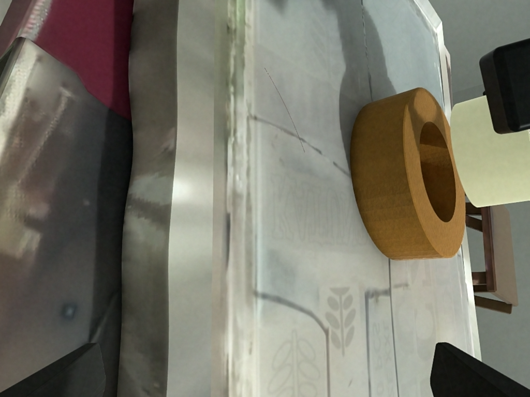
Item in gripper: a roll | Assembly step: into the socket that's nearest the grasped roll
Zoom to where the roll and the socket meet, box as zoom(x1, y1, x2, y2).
zoom(290, 40, 530, 280)
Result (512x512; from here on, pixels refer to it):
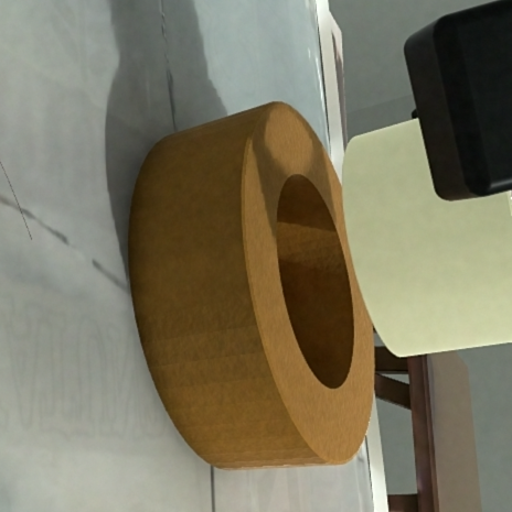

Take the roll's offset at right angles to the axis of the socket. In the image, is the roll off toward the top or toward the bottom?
Top

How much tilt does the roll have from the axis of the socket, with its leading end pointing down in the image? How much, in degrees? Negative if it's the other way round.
1

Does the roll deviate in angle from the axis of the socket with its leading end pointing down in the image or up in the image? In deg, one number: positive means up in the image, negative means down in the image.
-1

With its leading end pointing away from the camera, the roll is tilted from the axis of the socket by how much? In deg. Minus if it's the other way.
0

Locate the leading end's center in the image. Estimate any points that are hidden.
x=380, y=246

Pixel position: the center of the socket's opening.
x=318, y=280

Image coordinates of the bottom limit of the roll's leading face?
x=403, y=356

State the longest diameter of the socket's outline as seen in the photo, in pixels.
218

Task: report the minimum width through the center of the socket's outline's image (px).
68

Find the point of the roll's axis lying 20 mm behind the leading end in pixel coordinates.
x=439, y=233

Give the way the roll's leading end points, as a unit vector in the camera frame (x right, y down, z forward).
[-0.75, 0.16, 0.64]

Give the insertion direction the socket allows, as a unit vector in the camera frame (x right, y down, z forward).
[-0.76, 0.15, 0.64]

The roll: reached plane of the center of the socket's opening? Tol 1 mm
no

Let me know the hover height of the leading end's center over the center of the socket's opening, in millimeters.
25

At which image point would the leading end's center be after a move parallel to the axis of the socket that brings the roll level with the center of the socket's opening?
x=313, y=259
